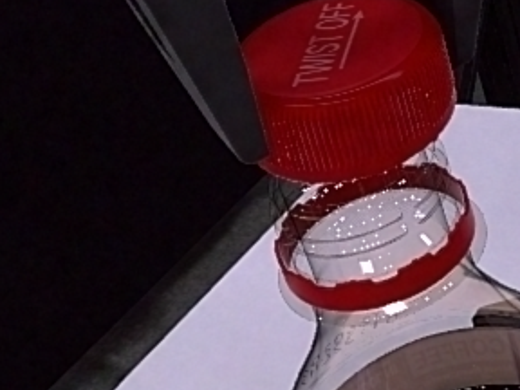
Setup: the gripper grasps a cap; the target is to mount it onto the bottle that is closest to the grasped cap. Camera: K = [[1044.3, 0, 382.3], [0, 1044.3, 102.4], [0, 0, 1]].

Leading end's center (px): (351, 117)
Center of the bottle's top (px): (348, 157)
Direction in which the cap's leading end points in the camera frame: [0.21, 0.80, 0.56]
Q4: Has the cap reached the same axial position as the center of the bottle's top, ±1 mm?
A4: No
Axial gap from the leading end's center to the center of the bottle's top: 7 mm
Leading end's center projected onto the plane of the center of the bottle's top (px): (365, 158)
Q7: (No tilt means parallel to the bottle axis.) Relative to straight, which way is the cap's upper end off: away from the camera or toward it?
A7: Its upper end is off toward the camera.
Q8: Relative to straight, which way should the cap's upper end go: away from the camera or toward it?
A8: Its upper end should go away from the camera.
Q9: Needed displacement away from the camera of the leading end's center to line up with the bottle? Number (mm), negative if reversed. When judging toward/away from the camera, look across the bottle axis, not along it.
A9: 2
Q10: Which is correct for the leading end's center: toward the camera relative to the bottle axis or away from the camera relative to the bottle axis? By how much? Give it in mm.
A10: Toward, 2 mm
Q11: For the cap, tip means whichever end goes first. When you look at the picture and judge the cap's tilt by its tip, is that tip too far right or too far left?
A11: The tip is too far left.
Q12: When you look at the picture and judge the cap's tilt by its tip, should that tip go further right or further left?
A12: The tip should go further right.
